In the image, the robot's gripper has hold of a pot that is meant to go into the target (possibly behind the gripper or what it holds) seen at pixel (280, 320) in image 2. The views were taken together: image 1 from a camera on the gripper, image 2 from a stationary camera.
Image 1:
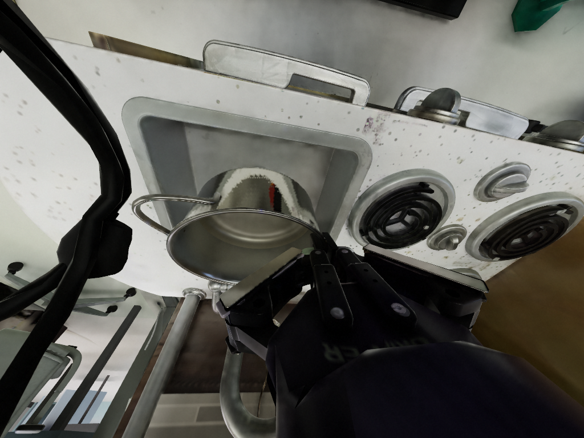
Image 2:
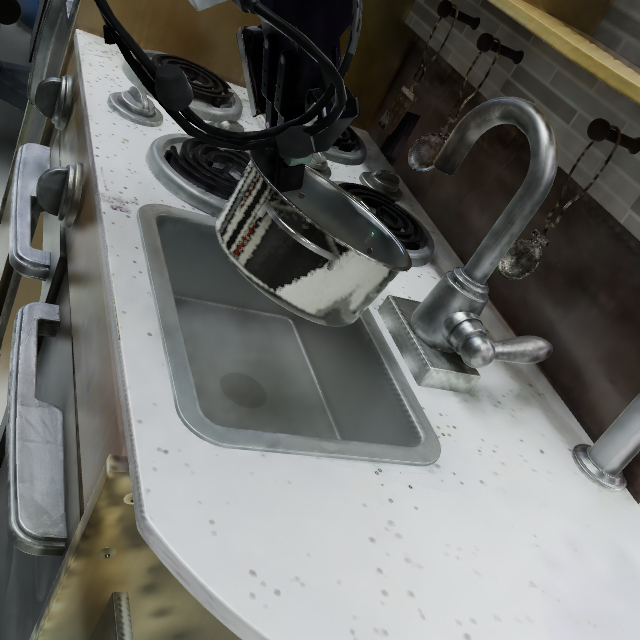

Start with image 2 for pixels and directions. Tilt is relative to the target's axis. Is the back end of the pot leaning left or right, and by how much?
Right, 8°
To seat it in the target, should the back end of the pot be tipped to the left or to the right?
left
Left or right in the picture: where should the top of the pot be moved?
Left
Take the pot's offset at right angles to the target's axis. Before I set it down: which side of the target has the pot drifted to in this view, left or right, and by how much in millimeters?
Left, 13.2 millimeters
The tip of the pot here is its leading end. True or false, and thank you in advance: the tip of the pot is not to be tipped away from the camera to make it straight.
False
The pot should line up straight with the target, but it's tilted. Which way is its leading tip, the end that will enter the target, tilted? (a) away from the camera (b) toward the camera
b
